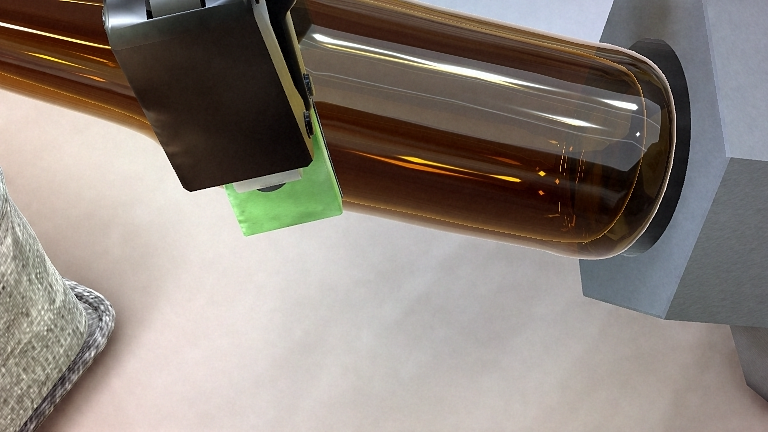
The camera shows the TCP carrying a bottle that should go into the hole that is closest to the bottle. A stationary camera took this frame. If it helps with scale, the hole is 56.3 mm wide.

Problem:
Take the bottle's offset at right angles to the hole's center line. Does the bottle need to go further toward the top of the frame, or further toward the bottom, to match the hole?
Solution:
Further toward the top
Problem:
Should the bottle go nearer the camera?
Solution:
No
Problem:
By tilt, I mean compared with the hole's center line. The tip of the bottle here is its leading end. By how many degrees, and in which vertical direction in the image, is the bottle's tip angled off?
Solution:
6° down
